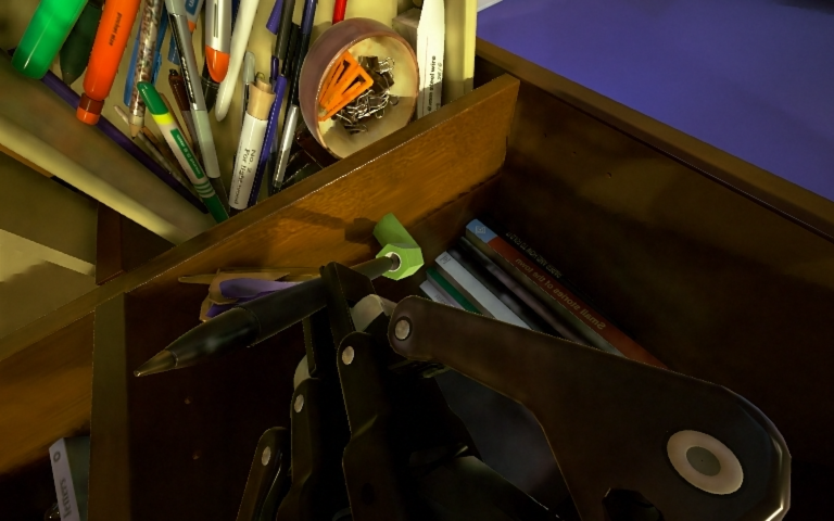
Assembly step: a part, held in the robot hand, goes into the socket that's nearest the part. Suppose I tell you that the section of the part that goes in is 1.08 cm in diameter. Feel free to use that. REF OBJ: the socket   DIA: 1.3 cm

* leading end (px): x=389, y=261
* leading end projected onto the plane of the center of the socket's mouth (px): x=393, y=260
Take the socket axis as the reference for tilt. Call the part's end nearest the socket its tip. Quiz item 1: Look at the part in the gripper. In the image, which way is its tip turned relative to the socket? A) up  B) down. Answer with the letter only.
A
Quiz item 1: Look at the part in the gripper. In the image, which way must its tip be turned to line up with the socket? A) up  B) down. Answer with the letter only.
B
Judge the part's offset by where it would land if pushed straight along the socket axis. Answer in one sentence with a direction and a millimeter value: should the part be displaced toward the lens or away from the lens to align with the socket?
It should be displaced 1.6 mm away from the lens.
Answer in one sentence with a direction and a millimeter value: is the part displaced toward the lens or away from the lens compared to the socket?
It is displaced 1.6 mm toward the lens.
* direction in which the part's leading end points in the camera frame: [0.21, -0.13, 0.97]
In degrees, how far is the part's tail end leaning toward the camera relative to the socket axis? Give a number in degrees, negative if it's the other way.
3
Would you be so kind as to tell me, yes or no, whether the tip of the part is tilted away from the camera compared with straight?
Yes
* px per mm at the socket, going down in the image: 1.4
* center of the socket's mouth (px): x=391, y=261
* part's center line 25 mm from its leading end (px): x=376, y=267
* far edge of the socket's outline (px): x=383, y=263
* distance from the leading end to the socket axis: 0.17 cm
